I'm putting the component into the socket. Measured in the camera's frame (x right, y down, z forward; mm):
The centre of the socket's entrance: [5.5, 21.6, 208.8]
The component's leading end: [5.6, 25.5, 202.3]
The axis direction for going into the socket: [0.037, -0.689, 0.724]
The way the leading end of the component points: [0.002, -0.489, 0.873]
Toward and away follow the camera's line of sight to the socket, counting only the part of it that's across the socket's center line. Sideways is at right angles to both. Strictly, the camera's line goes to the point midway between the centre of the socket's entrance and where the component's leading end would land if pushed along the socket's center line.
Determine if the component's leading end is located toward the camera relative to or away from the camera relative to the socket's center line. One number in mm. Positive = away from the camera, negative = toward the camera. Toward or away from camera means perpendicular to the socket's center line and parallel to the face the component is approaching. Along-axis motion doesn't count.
-2

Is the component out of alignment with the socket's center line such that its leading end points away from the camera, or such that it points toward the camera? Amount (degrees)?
away, 14°

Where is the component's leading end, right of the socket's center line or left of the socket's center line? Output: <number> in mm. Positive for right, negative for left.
0

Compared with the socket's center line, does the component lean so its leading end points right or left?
left
